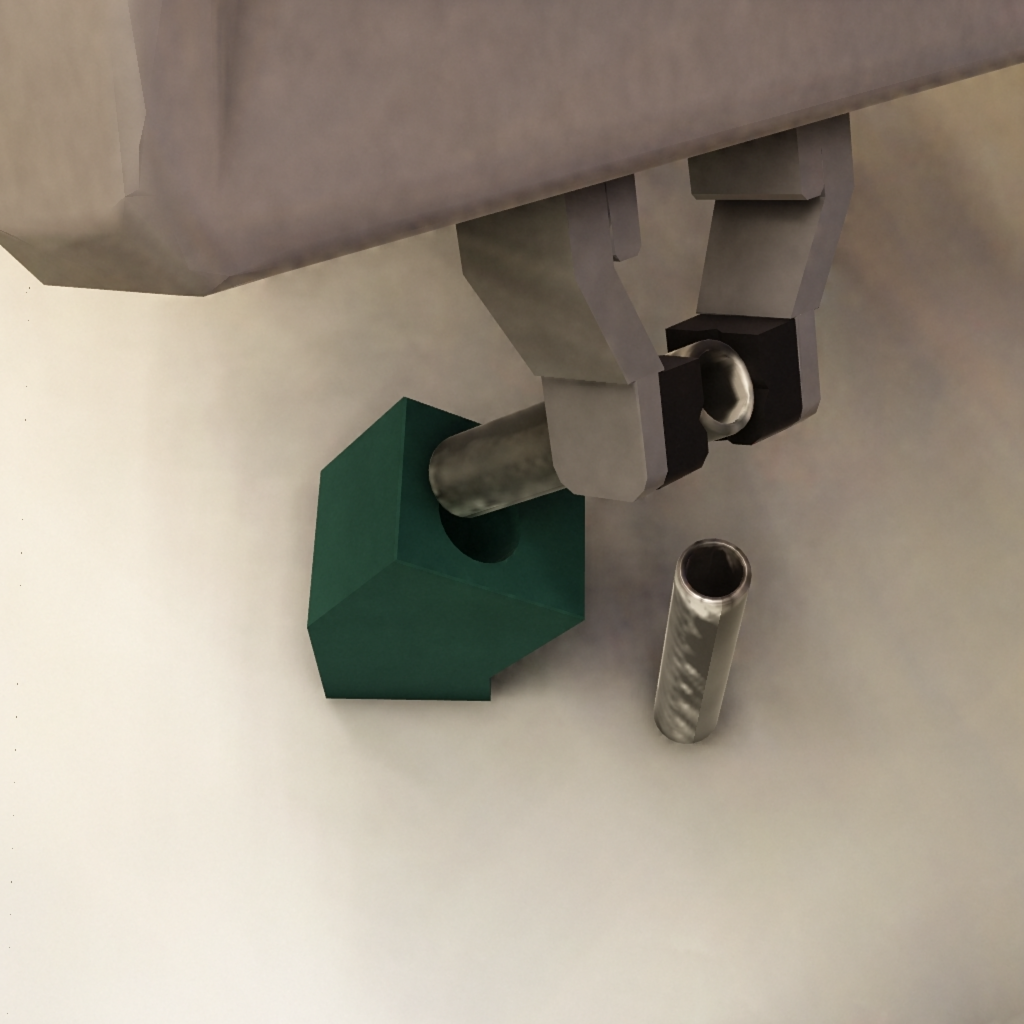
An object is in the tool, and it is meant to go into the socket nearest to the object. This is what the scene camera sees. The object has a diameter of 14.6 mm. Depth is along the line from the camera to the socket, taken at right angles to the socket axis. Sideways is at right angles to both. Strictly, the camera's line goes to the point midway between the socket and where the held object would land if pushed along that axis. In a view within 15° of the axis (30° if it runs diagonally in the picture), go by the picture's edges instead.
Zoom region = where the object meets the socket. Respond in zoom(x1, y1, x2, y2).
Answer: zoom(300, 340, 610, 650)
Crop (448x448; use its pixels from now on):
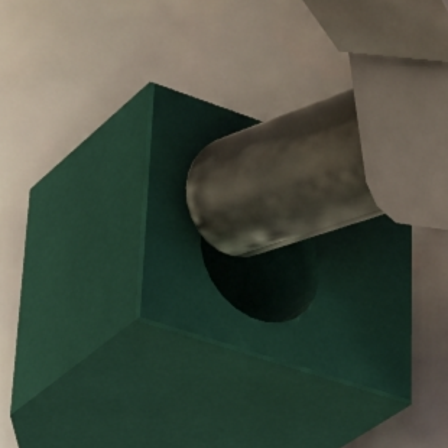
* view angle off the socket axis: 41°
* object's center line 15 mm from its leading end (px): (309, 171)
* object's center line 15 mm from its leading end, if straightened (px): (299, 146)
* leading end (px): (231, 199)
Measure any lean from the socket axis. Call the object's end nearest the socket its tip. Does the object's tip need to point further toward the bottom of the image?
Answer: Yes
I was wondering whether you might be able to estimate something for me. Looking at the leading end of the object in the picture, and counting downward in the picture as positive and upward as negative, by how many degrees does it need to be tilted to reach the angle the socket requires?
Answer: +12°
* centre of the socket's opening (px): (260, 256)
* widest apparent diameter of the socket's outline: 141 px
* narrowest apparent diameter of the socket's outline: 106 px
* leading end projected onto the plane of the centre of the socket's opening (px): (219, 208)
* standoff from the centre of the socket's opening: 2.8 mm
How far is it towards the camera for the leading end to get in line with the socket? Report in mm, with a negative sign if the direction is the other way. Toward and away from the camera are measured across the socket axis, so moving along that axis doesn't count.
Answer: -0.5
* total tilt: 12°
